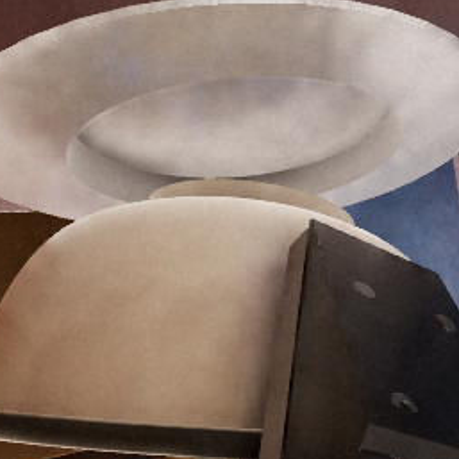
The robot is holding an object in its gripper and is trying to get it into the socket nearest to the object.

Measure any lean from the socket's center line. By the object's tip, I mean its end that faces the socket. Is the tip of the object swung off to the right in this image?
Yes.
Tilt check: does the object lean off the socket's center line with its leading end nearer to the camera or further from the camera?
further
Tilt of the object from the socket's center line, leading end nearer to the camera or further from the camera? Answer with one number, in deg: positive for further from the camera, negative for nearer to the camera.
2.7
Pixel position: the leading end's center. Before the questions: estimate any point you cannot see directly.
(254, 219)
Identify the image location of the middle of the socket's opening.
(246, 160)
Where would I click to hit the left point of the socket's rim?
(76, 177)
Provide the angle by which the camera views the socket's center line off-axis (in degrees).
67.9
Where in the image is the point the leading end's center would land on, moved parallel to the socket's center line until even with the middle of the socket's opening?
(247, 163)
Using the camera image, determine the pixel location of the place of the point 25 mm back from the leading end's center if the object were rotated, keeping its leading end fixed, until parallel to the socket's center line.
(266, 318)
